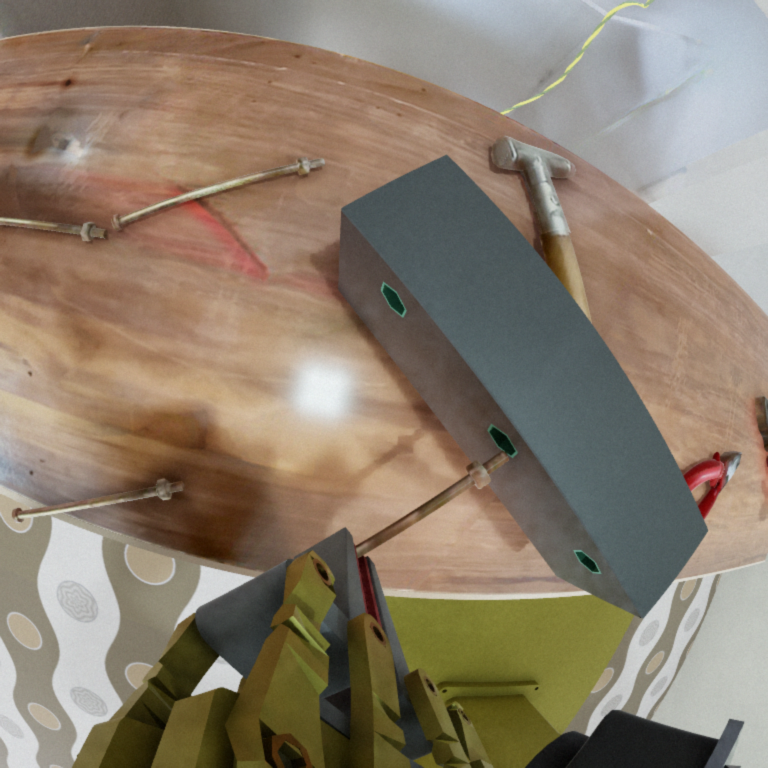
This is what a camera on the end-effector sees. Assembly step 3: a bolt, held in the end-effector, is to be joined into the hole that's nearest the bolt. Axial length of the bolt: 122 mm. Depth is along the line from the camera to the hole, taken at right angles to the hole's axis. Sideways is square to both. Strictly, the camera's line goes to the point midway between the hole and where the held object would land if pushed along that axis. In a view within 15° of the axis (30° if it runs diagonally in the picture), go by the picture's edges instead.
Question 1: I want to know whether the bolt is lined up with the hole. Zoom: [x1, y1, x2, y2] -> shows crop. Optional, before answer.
[400, 390, 550, 540]
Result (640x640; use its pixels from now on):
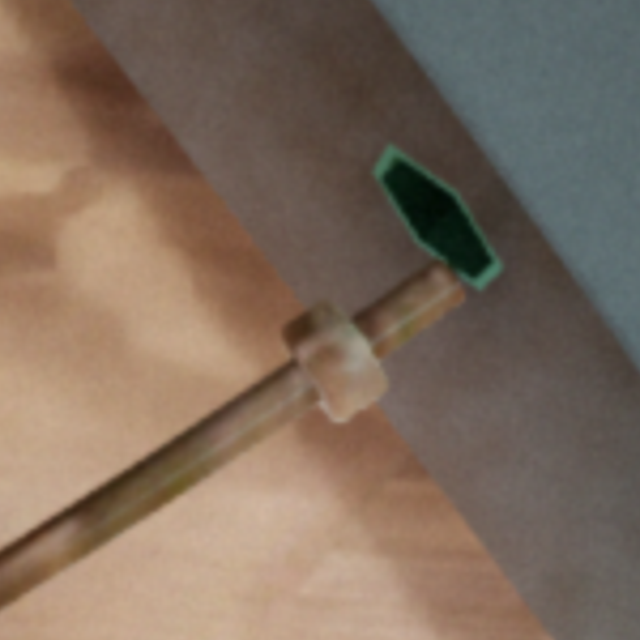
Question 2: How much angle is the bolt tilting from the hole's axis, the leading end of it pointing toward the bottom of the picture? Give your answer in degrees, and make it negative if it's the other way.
+6
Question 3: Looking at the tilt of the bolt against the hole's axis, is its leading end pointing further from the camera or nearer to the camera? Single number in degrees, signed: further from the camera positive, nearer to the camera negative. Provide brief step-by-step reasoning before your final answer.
If it were straight, the bolt would be seen about 72° from end-on
It's seen about 77° from end-on
Its back end leans 77 - 72 = 5° further from the camera, so its leading end points nearer to the camera
Answer: -5
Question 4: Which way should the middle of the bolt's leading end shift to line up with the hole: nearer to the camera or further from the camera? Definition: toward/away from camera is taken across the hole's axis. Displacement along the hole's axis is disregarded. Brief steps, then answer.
Leading end at (450, 278), hole at (435, 218)
Gap along the axis ≈ 1.8 mm
Pushed straight in, it lands at (464, 265)
Its miss has a component of 9.2 px further from the camera
Scale that way ≈ 3.85 px/mm
Offset = 9.2 / 3.85 = 2.4 mm
Answer: Nearer
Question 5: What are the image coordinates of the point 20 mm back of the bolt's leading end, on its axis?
(258, 412)
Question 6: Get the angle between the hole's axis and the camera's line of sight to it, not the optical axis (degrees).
71
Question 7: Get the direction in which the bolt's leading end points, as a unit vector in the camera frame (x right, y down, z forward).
[0.84, -0.54, 0.07]
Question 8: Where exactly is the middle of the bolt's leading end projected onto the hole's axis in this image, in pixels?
(421, 232)
